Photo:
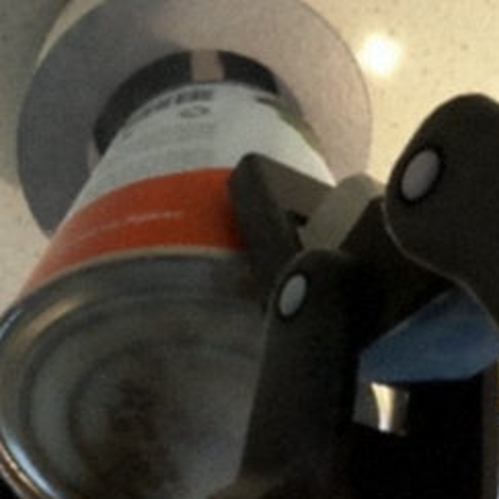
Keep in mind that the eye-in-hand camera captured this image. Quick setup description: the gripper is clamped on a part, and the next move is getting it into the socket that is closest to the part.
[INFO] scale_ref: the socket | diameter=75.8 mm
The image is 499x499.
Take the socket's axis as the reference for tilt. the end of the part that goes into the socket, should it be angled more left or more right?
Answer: left
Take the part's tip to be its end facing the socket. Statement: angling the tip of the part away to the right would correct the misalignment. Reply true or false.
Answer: false
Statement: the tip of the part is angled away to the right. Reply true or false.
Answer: true
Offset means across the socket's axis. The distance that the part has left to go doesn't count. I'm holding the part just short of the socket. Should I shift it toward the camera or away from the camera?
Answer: I should shift it toward the camera.
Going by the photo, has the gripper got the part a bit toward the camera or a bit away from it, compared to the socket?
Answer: A bit away from the camera, 7.3 mm.
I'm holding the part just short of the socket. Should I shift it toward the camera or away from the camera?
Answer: I should shift it toward the camera.
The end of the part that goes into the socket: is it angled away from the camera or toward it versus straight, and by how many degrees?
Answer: Away from the camera, 9°
